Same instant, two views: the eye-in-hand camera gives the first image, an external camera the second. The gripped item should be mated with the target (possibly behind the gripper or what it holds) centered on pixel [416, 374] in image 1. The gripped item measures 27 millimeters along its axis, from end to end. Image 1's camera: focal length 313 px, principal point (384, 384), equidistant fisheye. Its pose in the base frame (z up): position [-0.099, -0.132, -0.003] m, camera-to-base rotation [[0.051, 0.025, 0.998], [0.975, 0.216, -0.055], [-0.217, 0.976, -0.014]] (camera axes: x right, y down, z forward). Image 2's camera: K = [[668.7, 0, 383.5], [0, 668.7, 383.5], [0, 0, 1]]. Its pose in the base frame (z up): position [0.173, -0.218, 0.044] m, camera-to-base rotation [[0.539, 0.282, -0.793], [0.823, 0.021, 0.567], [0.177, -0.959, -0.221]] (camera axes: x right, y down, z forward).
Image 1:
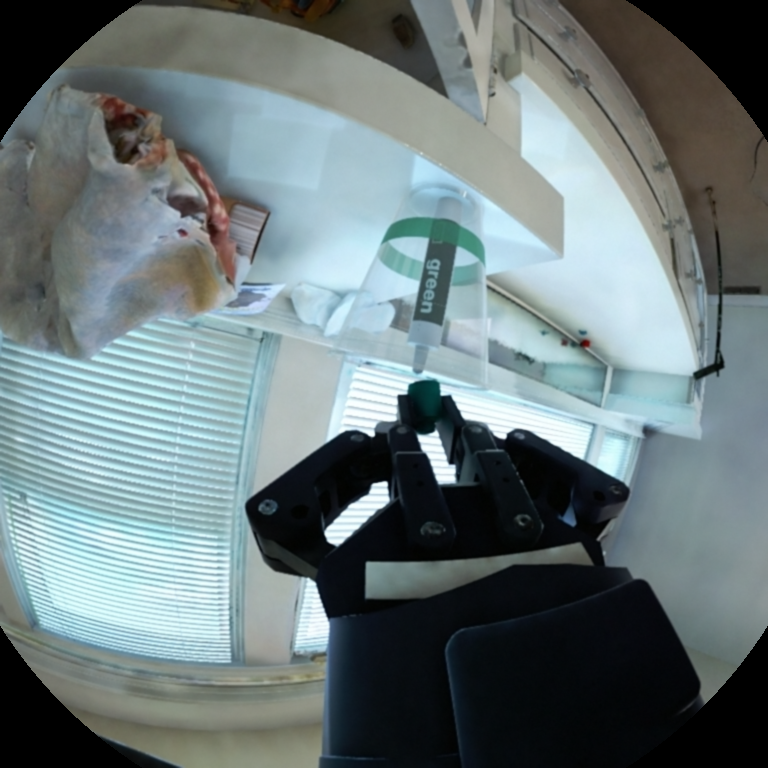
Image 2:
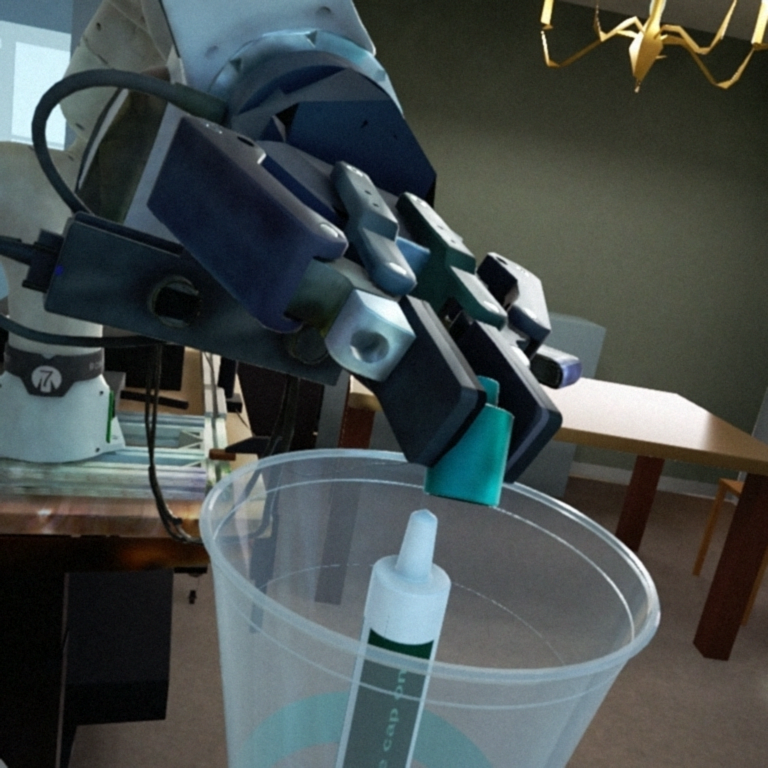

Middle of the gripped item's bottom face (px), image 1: (423, 384)
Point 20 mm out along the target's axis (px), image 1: (408, 410)
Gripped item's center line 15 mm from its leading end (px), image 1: (424, 410)
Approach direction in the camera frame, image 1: [0.22, -0.98, 0.01]
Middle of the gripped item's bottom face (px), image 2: (459, 500)
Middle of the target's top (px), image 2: (425, 511)
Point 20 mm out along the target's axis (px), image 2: (443, 426)
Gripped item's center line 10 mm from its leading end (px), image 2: (466, 455)
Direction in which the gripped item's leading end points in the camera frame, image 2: [-0.17, 0.97, -0.18]
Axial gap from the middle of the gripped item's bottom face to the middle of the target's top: 4.3 mm
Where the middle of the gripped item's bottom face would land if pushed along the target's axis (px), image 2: (455, 518)
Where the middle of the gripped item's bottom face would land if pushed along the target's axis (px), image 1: (425, 376)

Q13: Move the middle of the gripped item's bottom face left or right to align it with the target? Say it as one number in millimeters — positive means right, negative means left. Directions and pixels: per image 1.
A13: -4.8

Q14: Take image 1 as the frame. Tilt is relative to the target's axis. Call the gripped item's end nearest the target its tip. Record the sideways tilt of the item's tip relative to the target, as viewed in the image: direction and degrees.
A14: Left, 14°

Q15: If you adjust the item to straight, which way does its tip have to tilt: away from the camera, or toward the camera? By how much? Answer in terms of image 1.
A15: Toward the camera, 19 degrees

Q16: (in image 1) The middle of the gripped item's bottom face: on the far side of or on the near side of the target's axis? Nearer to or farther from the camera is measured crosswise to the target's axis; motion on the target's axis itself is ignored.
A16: Far side

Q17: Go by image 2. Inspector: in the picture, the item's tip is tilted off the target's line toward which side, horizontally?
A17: Right
